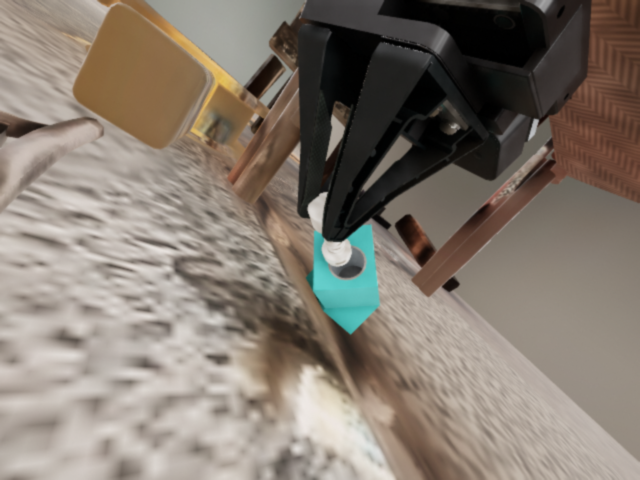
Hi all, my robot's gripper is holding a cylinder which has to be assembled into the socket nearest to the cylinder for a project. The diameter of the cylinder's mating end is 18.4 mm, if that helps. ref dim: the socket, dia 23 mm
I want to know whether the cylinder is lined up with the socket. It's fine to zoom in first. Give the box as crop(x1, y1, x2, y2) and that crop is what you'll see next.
crop(290, 210, 390, 310)
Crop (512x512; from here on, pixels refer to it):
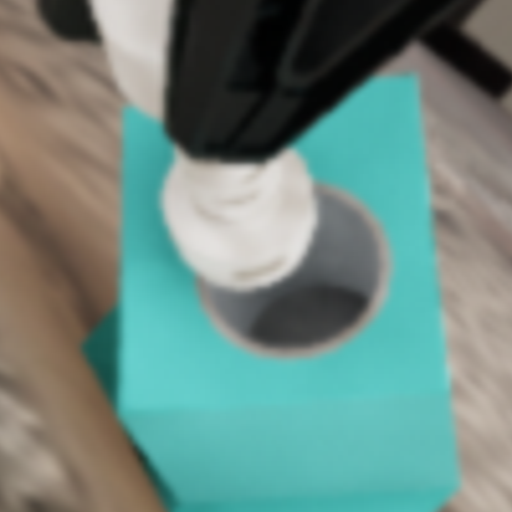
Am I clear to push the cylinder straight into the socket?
Not yet. Swing the cylinder's tail end 3° left, pivoting on its leading end. Shift the cylinder 4 mm right and 5 mm towards the camera. Then guide it straight in.
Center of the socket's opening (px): x=292, y=266
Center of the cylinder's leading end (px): x=245, y=231
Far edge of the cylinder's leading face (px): x=228, y=178
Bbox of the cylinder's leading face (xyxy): [181, 175, 311, 291]
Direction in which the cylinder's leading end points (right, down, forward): [0.17, 0.52, 0.84]
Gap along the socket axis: 4 mm
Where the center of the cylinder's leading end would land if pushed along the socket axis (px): x=251, y=246
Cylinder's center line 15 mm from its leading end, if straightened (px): x=225, y=176
